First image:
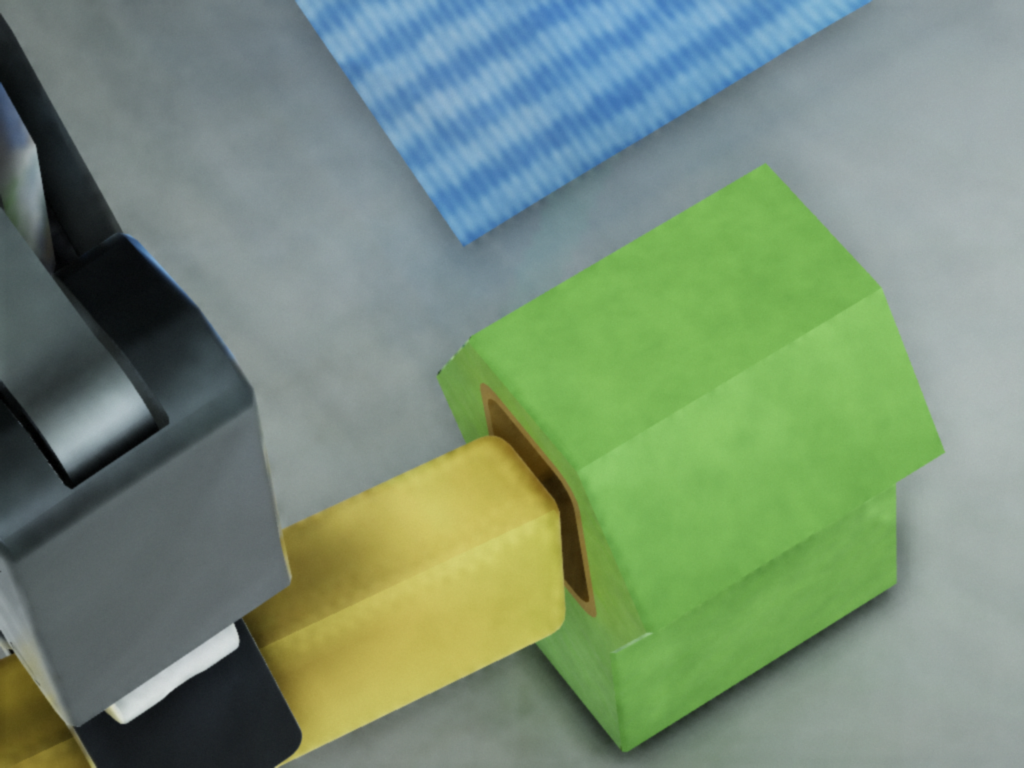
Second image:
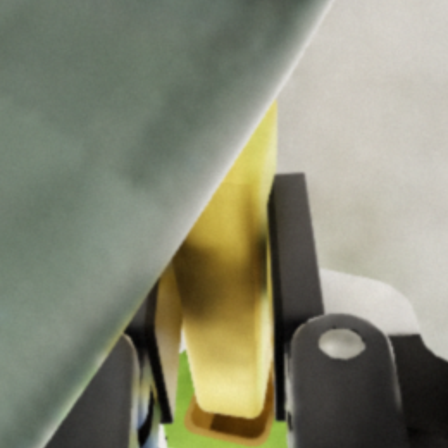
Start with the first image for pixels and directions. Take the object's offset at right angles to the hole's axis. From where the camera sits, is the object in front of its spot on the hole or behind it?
behind

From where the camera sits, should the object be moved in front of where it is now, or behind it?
in front

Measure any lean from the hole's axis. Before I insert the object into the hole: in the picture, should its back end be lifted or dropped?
Dropped

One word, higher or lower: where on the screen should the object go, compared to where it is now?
higher

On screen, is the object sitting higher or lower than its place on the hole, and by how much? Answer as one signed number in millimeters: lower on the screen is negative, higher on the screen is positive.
-2.4 mm

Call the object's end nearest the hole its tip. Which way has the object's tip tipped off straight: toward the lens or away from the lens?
Away from the lens, by 5°.

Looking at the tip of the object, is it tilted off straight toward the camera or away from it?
Away

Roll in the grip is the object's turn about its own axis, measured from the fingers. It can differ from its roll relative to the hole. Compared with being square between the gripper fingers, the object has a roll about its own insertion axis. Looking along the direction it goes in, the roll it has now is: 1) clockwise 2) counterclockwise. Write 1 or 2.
1

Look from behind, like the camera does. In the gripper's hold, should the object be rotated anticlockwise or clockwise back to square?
It should be rotated anticlockwise by 11 degrees.

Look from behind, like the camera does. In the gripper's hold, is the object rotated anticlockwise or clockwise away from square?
It's rotated clockwise by 11 degrees.

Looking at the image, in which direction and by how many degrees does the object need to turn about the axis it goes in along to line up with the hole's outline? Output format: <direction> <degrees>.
clockwise 5

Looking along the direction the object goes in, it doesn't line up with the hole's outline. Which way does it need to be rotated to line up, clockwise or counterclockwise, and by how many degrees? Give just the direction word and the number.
clockwise 5

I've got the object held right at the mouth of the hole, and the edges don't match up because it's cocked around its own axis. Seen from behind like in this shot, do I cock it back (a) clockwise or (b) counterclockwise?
a
